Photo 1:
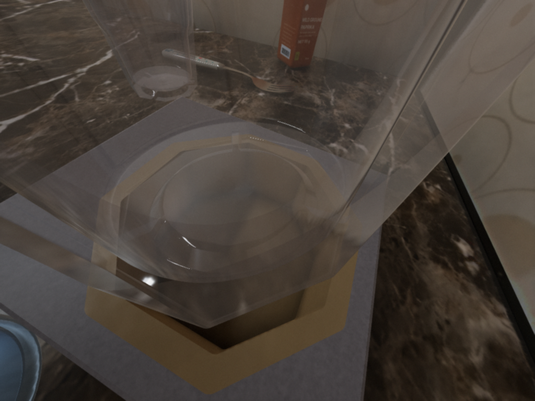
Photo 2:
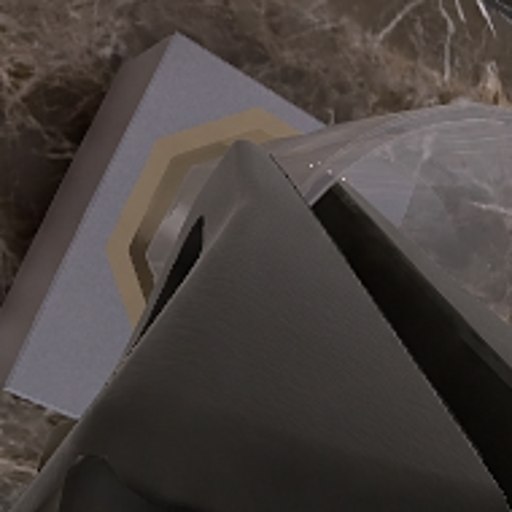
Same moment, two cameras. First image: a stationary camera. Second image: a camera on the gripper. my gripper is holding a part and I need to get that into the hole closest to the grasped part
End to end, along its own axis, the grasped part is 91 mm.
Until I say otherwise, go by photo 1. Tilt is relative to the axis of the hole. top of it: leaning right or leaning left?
left
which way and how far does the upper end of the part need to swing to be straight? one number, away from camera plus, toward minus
-8°
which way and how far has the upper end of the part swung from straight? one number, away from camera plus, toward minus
+8°
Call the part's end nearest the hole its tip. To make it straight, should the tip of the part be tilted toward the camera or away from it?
The tip should be tilted 8° away from the camera.
